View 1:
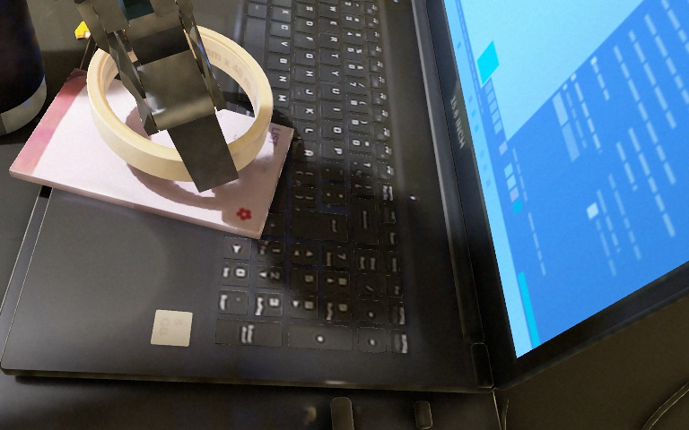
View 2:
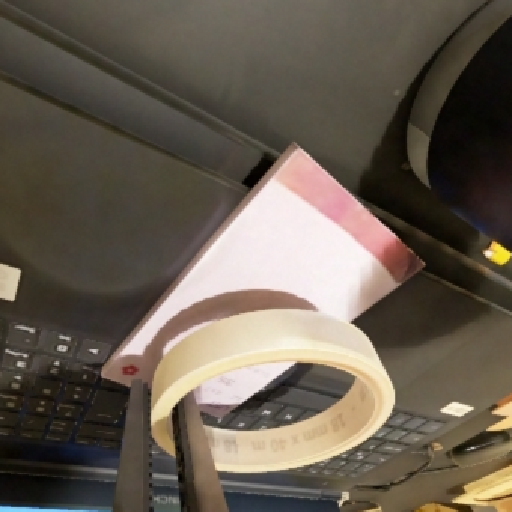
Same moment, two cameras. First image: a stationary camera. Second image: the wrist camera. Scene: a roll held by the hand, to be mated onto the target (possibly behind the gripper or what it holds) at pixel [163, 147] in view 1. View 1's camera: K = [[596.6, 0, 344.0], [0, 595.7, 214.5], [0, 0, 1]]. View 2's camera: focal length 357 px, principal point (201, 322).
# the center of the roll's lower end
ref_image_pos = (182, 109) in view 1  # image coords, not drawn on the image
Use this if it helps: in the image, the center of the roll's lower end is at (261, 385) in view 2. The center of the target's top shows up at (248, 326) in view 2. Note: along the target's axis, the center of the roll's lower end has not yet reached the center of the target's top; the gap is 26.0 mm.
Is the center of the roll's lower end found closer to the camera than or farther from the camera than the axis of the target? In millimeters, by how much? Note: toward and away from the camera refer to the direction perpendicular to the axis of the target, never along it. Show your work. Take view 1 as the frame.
View 1: leading end at (182, 109), target at (163, 147)
View 2: leading end at (261, 385), target at (248, 326)
Let g be the gap along the axis, d the offset away from view 1's camera, and s the offset to the right in view 1
s ≈ 11.1 mm
In view 1 it looks 20.7 mm out along the axis: 0.64 g + 0.77 d - 0.02 s = 20.7
In view 2 it looks -1.8 mm across the axis (right is positive): 0.82 d - 0.57 s = -1.8
Solving: g = 26.0 mm, d = 5.5 mm
Answer: 5.5 mm farther

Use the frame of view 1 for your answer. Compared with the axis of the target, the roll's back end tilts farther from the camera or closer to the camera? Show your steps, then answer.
Leading end at (182, 109)
10 mm back along its center line: (183, 98)
If it were straight, that would be at (182, 97)
The difference has a component of 1.2 px closer to the camera
At about 1.33 px/mm, that's 1.2 / 1.33 = 0.9 mm
Its back end leans asin(0.9 / 10) = 5° that way, so its leading end points farther from the camera
Answer: Closer

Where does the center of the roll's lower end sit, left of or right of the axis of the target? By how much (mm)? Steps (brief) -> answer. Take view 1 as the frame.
Leading end at (182, 109), target at (163, 147)
Gap along the axis ≈ 26.0 mm
Pushed straight on, it lands at (182, 140)
Its miss has a component of 19.6 px right
Scale that way ≈ 1.77 px/mm
Offset = 19.6 / 1.77 = 11.1 mm
Answer: 11.1 mm right

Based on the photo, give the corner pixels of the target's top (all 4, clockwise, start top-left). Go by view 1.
(74, 66), (295, 127), (262, 237), (5, 170)

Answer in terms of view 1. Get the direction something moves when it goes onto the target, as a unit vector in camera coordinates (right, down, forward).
[-0.22, 0.56, 0.80]

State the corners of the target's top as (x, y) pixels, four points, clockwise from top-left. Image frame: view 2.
(300, 142), (427, 265), (221, 418), (96, 377)

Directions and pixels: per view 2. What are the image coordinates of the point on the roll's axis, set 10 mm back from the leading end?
(264, 405)

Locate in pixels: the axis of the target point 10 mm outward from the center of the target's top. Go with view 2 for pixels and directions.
(252, 341)

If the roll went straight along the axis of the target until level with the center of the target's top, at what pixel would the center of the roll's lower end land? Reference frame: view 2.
(249, 343)
